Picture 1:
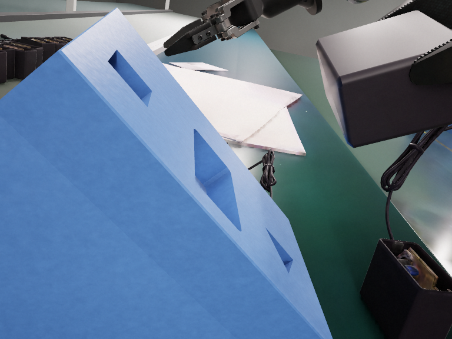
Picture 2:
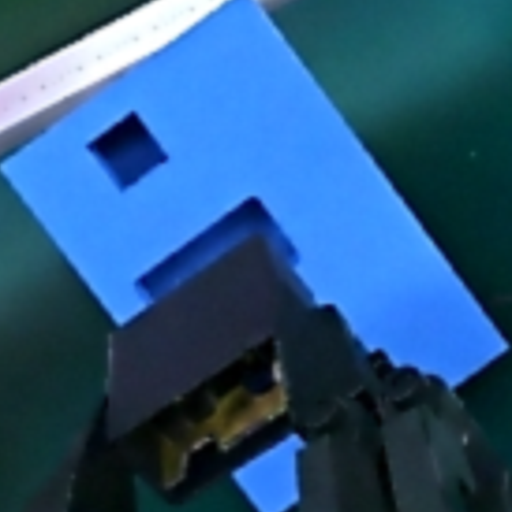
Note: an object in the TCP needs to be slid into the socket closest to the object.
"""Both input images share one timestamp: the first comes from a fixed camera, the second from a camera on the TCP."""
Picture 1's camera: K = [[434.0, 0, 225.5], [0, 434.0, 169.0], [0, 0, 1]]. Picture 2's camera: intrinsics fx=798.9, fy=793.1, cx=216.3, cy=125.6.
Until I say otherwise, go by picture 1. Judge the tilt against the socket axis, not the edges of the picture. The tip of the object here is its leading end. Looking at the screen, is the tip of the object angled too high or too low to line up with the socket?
Too high

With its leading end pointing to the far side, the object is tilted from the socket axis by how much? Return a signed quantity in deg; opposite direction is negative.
-1

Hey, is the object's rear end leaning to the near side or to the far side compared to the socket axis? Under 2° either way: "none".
none

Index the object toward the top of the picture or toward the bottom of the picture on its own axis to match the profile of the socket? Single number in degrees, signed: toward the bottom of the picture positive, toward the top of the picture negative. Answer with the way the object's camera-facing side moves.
-1
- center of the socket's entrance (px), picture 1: [215, 175]
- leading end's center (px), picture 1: [330, 89]
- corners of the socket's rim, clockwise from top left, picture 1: [193, 126], [230, 171], [242, 234], [194, 181]
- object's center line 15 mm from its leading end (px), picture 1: [371, 78]
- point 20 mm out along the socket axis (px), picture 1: [256, 147]
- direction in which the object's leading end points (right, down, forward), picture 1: [-0.95, 0.24, 0.18]
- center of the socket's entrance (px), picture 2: [217, 271]
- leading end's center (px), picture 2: [210, 312]
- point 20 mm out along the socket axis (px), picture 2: [218, 286]
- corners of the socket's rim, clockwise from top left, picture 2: [130, 284], [254, 193], [304, 259], [180, 350]
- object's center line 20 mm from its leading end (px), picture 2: [219, 361]
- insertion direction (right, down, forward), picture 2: [-0.02, -0.04, 1.00]
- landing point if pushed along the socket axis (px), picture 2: [209, 267]
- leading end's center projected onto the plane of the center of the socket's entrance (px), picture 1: [211, 172]
